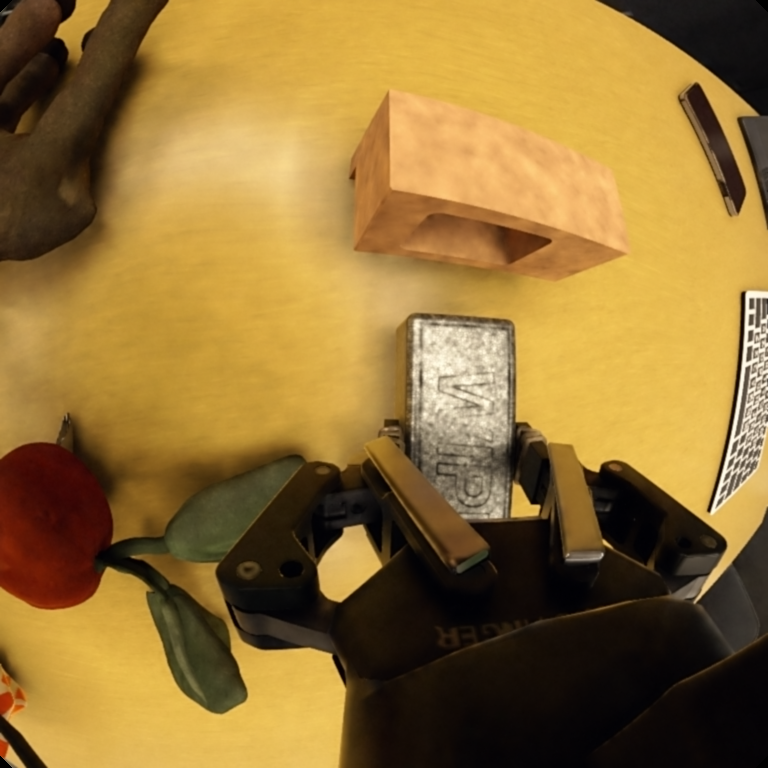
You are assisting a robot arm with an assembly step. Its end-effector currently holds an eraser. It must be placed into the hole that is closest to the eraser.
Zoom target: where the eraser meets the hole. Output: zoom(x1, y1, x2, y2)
zoom(230, 160, 650, 580)
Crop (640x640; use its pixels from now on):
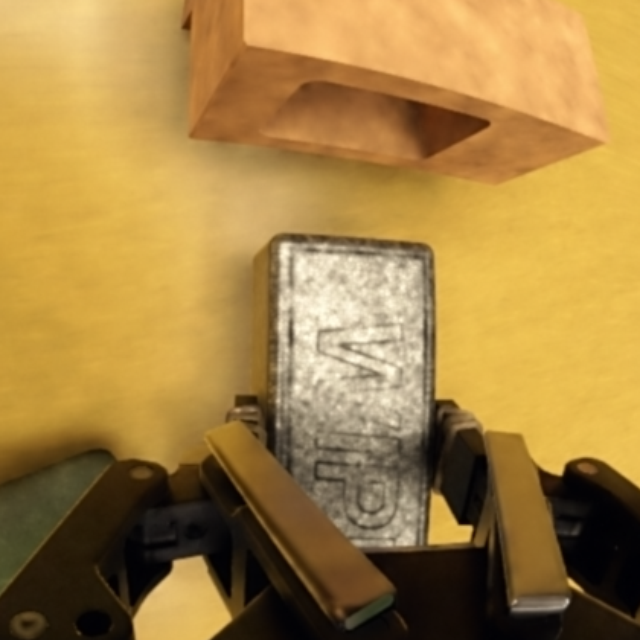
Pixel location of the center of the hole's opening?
(375, 125)
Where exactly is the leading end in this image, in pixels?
(341, 244)
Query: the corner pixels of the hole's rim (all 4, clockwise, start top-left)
(306, 77), (497, 122), (423, 161), (255, 135)
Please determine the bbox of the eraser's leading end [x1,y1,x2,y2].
[254, 229, 433, 258]
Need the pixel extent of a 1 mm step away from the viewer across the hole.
1.6
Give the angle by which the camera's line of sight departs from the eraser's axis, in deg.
78
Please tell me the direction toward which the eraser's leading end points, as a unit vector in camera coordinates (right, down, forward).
[0.01, -1.00, 0.04]
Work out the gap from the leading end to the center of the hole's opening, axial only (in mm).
23.5
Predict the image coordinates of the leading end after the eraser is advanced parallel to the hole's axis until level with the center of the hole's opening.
(338, 171)
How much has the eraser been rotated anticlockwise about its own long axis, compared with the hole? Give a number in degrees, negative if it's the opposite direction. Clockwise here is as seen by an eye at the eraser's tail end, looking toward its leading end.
8
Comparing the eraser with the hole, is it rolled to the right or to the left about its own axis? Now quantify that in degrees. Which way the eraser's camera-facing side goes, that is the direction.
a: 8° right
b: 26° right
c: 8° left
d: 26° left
c
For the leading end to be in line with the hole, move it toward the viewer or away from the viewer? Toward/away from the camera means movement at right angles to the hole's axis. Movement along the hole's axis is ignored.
Toward
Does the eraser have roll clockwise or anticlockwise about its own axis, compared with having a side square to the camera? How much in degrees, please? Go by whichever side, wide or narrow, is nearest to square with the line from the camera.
19° clockwise
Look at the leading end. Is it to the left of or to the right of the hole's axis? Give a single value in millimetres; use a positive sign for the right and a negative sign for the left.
-11.3
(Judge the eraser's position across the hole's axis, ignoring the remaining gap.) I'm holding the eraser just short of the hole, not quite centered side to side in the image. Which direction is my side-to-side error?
Leftward.
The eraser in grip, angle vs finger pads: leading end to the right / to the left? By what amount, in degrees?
1° left
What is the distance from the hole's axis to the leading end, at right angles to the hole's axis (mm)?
36.8
